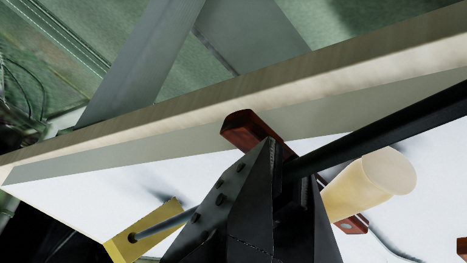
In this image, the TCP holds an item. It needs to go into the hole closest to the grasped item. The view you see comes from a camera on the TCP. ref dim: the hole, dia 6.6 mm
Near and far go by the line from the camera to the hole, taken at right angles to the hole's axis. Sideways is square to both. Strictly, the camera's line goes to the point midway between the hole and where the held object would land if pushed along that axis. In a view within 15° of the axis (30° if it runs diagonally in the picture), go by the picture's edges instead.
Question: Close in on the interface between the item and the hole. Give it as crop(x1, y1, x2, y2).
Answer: crop(90, 163, 190, 263)
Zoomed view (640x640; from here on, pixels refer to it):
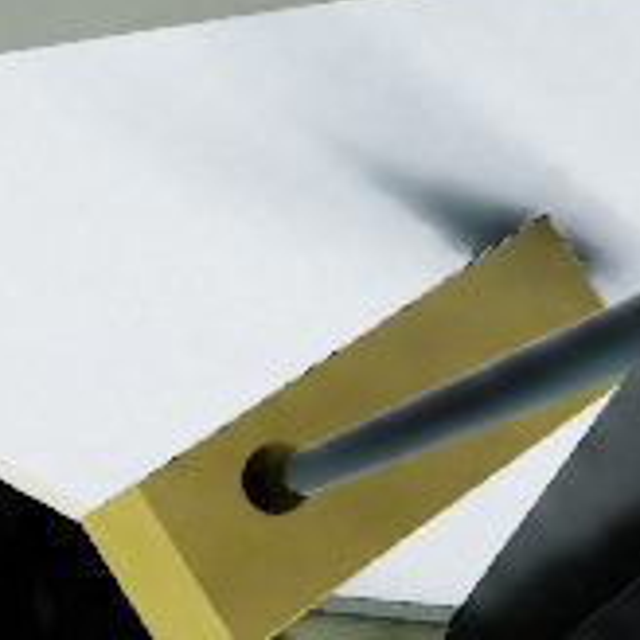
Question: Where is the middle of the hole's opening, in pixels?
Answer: (277, 478)
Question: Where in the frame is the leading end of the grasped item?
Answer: (302, 473)
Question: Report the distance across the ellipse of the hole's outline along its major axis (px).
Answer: 73 px
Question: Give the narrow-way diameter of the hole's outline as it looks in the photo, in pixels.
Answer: 70 px
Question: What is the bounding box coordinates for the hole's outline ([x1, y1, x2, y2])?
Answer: [241, 442, 312, 514]
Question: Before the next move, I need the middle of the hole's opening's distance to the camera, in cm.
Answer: 26.6 cm
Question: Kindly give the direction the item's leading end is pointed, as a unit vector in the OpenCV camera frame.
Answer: [-0.53, 0.34, 0.78]
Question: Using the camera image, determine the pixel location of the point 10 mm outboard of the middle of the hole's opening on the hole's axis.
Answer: (308, 461)
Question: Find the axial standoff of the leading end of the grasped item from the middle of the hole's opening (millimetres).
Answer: 14 mm
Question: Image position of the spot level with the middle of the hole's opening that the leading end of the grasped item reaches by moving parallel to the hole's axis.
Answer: (259, 496)
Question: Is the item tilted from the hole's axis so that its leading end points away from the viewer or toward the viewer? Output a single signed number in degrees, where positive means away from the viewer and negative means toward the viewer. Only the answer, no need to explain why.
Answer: -4
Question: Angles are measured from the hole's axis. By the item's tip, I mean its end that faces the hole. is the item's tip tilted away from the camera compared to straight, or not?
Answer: no
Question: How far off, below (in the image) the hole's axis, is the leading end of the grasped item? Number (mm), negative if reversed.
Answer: 1
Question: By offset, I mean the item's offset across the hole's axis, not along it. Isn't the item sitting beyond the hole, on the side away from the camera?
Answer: No
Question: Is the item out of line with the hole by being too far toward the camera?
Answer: Yes
